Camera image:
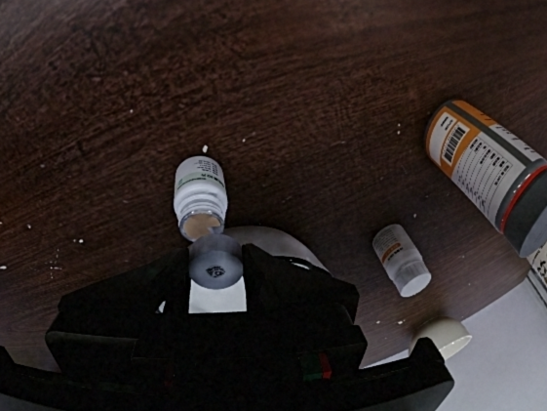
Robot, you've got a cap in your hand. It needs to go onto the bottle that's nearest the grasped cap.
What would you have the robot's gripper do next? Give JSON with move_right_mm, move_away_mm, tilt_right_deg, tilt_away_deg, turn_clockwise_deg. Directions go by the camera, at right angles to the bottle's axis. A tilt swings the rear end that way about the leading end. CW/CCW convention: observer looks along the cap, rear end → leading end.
{"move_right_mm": -5.9, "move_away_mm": -5.8, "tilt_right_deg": 4, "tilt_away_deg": 7, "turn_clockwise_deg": 0}
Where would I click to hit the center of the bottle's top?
[201, 227]
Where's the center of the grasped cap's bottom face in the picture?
[215, 254]
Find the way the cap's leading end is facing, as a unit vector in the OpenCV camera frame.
[0.02, -0.50, 0.87]
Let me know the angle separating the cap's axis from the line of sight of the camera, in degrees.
41 degrees
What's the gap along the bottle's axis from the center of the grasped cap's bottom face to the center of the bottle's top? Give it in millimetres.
13.2 mm
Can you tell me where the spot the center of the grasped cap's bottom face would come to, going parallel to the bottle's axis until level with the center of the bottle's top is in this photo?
[214, 235]
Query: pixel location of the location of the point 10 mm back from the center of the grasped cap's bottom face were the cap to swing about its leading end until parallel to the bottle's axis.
[217, 270]
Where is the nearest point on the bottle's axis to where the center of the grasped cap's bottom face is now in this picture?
[202, 247]
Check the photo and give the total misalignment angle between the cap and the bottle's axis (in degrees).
8 degrees
